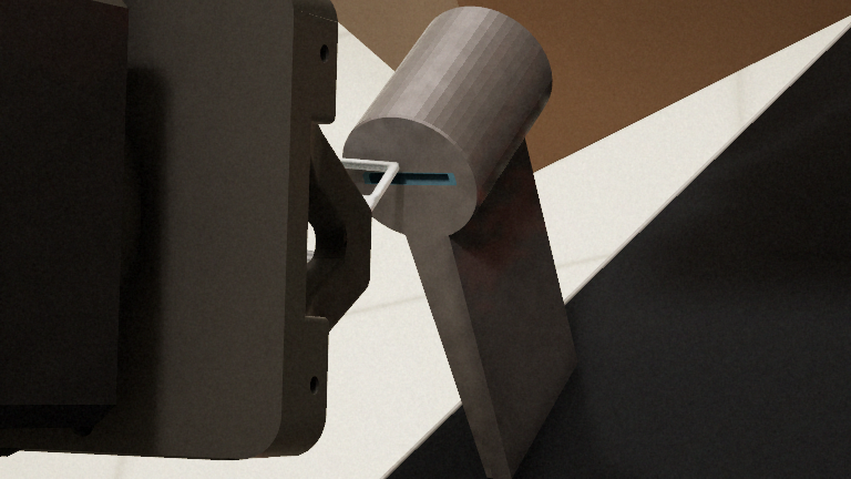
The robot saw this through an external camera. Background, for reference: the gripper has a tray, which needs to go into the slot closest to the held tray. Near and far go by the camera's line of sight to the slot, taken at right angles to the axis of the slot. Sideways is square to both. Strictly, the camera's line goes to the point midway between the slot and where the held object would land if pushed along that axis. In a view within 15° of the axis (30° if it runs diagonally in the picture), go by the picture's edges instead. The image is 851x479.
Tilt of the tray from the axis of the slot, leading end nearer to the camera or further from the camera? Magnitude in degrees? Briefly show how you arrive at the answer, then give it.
Leading end at [362, 161]
20 mm back along its center line: [317, 228]
If it were straight, that would be at [316, 225]
The difference has a component of 1.8 px further from the camera
At about 4.15 px/mm, that's 1.8 / 4.15 = 0.4 mm
Its back end leans asin(0.4 / 20) = 1° that way, so its leading end points nearer to the camera
So: Nearer, 1 deg

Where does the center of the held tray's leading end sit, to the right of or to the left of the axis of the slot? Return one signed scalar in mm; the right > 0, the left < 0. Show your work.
Leading end at [362, 161], slot at [409, 178]
Gap along the axis ≈ 2.1 mm
Pushed straight in, it lands at [366, 154]
Its miss has a component of 48.1 px to the left
Scale that way ≈ 5.63 px/mm
Offset = 48.1 / 5.63 = 8.5 mm
So: -8.5

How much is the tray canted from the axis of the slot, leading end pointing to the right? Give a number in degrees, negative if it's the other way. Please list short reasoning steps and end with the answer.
Leading end at [362, 161]
20 mm back along its center line: [317, 228]
If it were straight, that would be at [316, 225]
The difference has a component of 2.4 px to the right
At about 5.81 px/mm, that's 2.4 / 5.81 = 0.4 mm
Its back end leans asin(0.4 / 20) = 1° that way, so its leading end points to the left
So: -1

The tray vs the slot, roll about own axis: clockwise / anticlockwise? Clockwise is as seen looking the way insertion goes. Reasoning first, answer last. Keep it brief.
Across its leading end, its midline runs from [325, 158] to [399, 164]
Matched to the slot, that would run from [326, 161] to [398, 161]
So it's rolled about 5° clockwise
So: Clockwise

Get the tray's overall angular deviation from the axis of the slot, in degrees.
2 deg
